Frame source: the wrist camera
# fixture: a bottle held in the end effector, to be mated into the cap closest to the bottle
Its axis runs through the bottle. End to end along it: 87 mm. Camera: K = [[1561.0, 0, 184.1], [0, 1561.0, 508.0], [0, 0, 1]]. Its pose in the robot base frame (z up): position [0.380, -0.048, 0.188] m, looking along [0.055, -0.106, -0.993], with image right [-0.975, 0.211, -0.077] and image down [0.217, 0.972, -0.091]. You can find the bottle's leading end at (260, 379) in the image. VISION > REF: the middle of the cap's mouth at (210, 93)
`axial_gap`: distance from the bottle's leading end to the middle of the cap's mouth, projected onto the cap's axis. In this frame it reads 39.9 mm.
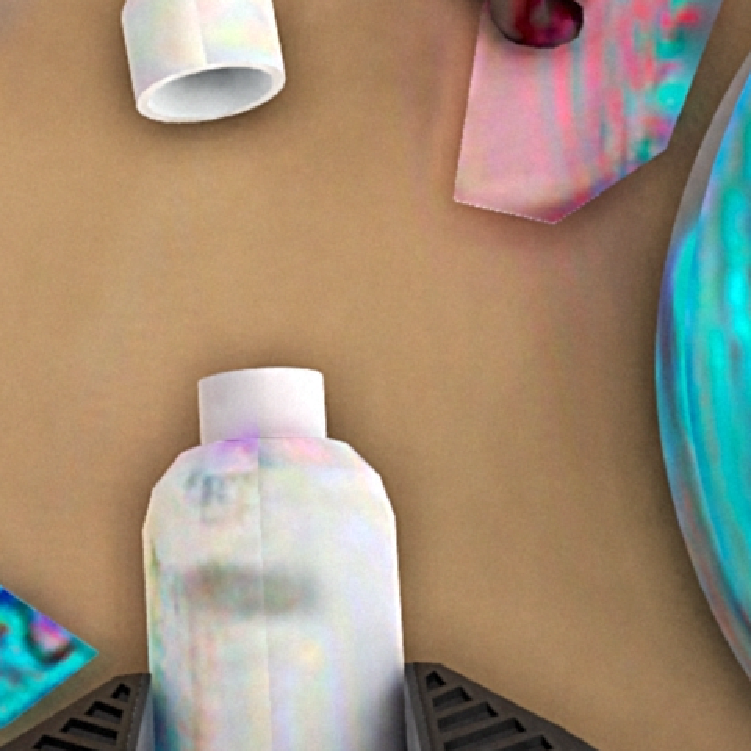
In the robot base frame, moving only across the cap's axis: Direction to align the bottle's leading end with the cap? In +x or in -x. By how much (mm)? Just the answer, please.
0 mm

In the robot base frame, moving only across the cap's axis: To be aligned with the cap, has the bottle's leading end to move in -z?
yes

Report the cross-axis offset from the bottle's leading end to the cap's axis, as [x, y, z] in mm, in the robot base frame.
[-0.2, 0.0, -6.5]

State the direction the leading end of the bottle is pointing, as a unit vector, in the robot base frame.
[-0.16, -0.99, 0.00]

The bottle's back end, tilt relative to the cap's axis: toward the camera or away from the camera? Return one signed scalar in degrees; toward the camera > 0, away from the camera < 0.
0

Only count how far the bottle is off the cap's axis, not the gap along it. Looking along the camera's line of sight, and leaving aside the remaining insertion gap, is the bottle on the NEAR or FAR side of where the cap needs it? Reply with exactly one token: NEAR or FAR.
NEAR

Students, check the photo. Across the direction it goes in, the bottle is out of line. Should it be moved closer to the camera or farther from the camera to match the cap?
Farther

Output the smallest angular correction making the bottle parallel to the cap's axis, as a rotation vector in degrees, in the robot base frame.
[0, 0, 7]

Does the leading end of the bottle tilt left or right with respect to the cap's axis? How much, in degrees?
right, 7°

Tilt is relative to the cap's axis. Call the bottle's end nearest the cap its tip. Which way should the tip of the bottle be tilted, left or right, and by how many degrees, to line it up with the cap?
Left, 7 degrees
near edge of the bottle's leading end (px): (258, 368)
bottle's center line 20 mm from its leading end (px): (268, 539)
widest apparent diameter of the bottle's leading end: 124 px
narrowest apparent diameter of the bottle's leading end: 22 px
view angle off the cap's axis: 70°
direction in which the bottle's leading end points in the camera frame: [-0.05, -0.99, 0.10]
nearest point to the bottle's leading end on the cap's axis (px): (263, 388)
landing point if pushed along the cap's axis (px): (206, 75)
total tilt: 7°
